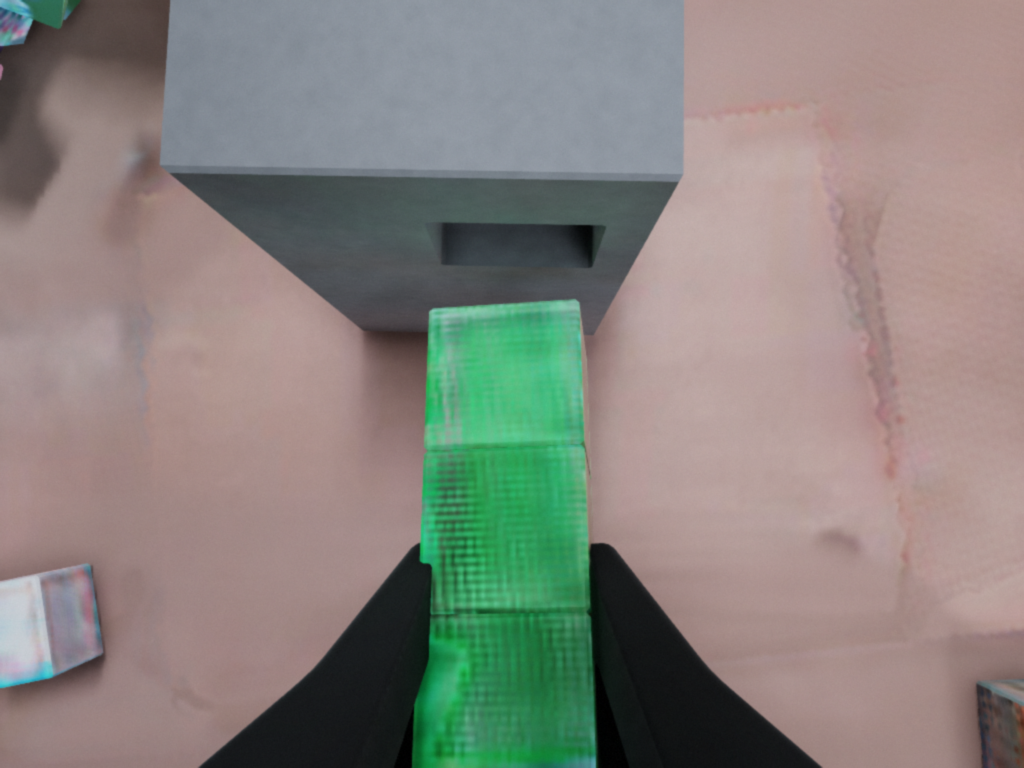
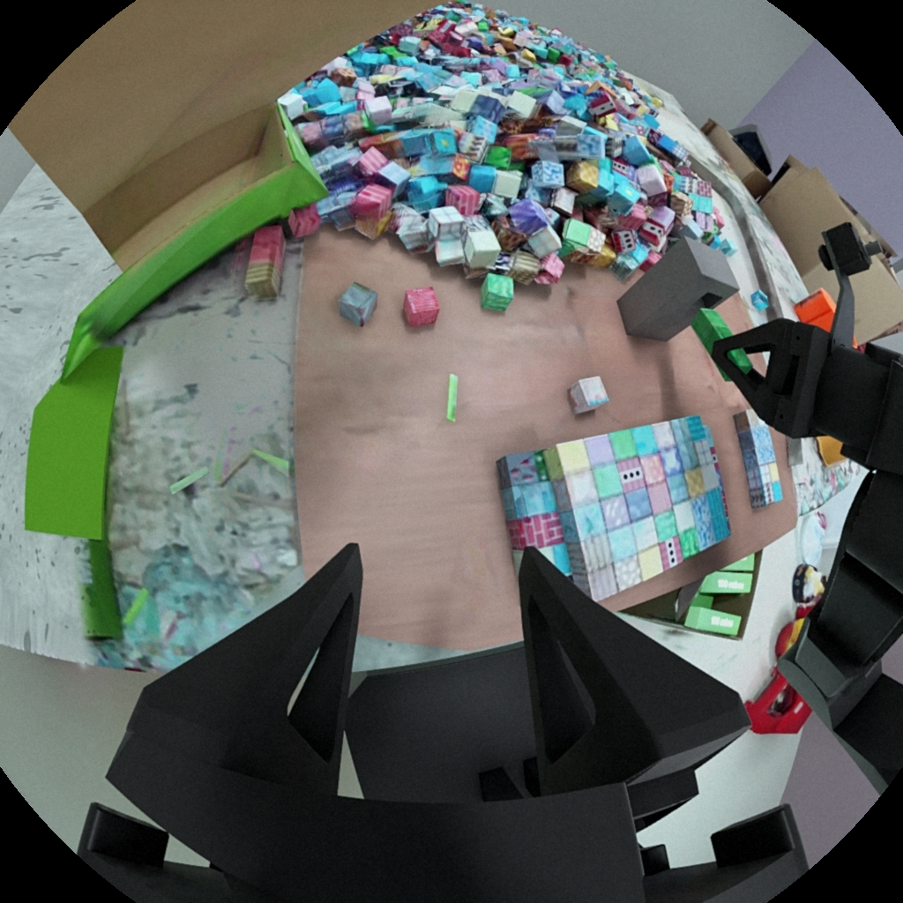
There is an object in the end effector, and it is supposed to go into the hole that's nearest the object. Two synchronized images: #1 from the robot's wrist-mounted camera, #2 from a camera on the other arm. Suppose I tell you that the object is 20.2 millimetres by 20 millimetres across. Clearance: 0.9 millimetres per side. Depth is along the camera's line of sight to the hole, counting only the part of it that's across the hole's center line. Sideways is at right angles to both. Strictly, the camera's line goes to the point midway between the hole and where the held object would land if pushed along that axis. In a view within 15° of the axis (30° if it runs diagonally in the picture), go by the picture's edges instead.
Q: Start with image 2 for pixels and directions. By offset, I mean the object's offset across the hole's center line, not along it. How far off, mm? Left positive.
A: 8.8 mm

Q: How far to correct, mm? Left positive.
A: -8.8 mm

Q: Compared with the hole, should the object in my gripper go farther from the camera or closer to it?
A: It should go closer to the camera.

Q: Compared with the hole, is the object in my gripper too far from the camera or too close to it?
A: It's too far from the camera.

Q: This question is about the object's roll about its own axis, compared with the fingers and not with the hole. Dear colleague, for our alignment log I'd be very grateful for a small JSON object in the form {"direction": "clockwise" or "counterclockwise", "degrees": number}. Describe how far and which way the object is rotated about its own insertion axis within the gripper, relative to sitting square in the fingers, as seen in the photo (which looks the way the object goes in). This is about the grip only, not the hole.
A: {"direction": "counterclockwise", "degrees": 7}

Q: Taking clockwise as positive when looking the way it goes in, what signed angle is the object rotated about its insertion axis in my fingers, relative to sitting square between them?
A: -7°

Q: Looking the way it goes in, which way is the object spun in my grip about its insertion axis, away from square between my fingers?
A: Counterclockwise

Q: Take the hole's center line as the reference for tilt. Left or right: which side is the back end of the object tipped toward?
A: Right

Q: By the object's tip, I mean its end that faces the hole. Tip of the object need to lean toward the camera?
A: Yes

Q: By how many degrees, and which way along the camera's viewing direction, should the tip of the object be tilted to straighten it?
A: 7° toward the camera

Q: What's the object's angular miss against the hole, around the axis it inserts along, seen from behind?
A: 7 degrees counterclockwise
